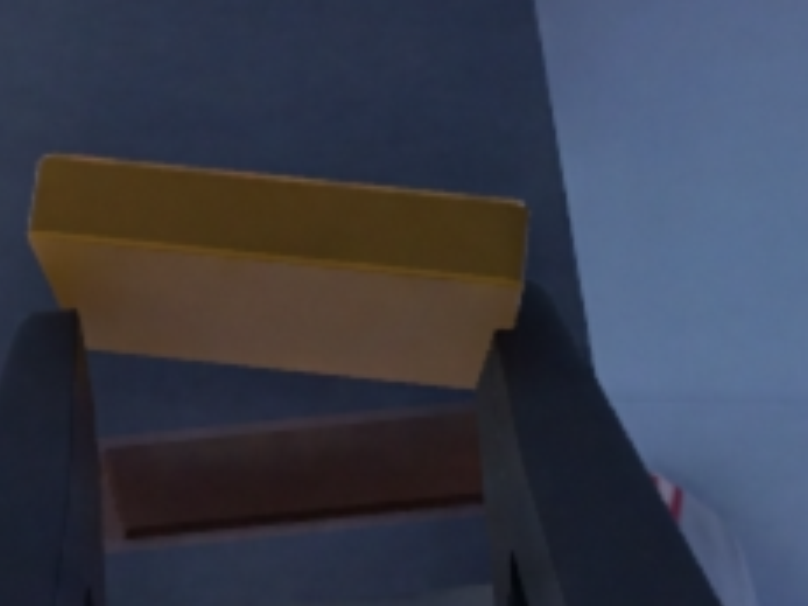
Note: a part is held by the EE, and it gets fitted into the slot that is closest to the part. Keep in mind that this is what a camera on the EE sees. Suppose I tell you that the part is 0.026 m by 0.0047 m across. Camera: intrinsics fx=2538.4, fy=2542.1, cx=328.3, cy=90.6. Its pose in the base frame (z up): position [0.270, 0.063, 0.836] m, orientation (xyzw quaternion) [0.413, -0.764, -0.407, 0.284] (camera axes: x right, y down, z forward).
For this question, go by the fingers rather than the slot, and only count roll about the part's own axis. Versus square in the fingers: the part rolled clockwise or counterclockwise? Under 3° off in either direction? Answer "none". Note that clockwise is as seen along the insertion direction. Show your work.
Across its leading end, its midline runs from [83, 312] to [502, 355]
Square in the fingers, that would run from [81, 349] to [502, 317]
So it's rolled about 10° clockwise
Final answer: Clockwise

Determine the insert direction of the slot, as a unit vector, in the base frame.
[-0.88, 0.47, 0.00]

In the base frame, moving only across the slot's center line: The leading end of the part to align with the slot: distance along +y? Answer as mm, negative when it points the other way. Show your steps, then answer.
Move right ≈ 0.0 mm, along [-0.47, -0.88, 0.00]
Move farther from the camera ≈ 0.4 mm, along [0.00, 0.00, -1.00]
y: 0.0 × -0.88 + 0.4 × 0.0 = 0.0 mm
Final answer: 0.0

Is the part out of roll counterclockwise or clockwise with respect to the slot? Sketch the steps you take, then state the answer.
Across its leading end, its midline runs from [83, 312] to [502, 355]
Matched to the slot, that would run from [81, 355] to [502, 312]
So it's rolled about 12° clockwise
Final answer: Clockwise

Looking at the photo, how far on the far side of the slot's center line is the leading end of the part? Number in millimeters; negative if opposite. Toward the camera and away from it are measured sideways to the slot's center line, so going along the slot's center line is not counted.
-0.4

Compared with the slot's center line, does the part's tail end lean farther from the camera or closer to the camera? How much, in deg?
12° closer

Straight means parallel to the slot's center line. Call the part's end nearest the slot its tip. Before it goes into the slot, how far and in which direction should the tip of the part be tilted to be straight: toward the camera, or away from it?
12° toward the camera

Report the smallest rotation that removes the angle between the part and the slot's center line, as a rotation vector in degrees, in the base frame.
[6, 10, 0]

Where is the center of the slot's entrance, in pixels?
[305, 474]

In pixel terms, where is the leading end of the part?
[292, 333]

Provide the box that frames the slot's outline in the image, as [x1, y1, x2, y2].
[101, 408, 513, 541]

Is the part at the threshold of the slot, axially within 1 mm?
No

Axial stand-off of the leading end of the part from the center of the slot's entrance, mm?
23.9 mm

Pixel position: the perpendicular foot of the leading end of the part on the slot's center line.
[291, 327]

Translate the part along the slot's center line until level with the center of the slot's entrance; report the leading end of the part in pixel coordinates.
[306, 480]
